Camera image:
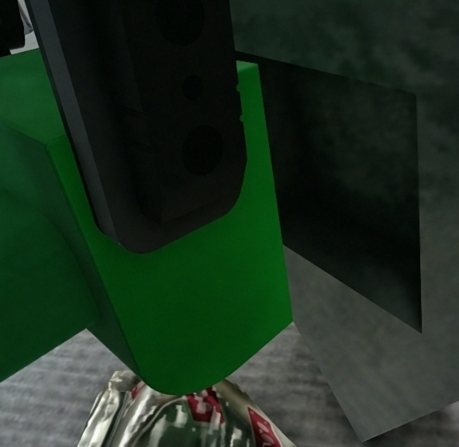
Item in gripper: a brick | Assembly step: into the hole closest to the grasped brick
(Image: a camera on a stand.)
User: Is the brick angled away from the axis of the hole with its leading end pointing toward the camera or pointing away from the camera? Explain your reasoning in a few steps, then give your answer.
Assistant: If it were straight, the brick would be seen about 72° from end-on
It's seen about 63° from end-on
Its back end leans 72 - 63 = 9° toward the camera, so its leading end points away from the camera
Answer: Away
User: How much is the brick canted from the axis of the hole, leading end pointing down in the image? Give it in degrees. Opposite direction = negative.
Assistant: 1
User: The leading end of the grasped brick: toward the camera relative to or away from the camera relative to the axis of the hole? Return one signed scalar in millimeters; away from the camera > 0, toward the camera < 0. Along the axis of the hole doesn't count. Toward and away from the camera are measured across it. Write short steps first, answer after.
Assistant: Leading end at (186, 175), hole at (313, 185)
Gap along the axis ≈ 24.7 mm
Pushed straight in, it lands at (265, 133)
Its miss has a component of 15.6 px away from the camera
Scale that way ≈ 1.88 px/mm
Offset = 15.6 / 1.88 = 8.3 mm
Answer: 8.3
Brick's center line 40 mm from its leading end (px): (21, 258)
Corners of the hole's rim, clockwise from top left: (210, 44), (416, 93), (422, 334), (262, 231)
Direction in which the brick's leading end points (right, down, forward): [0.67, -0.46, 0.58]
